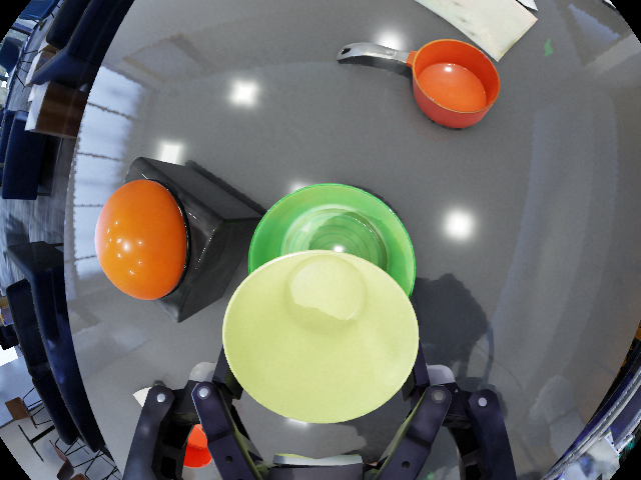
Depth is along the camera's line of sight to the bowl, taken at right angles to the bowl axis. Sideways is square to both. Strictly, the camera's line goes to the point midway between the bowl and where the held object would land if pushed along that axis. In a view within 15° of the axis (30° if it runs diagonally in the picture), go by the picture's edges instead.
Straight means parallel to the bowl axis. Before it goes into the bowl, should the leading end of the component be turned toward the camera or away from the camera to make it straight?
toward

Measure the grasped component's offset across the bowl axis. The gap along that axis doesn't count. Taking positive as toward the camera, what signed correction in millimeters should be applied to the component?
+15.2 mm

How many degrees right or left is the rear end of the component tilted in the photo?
5° right.
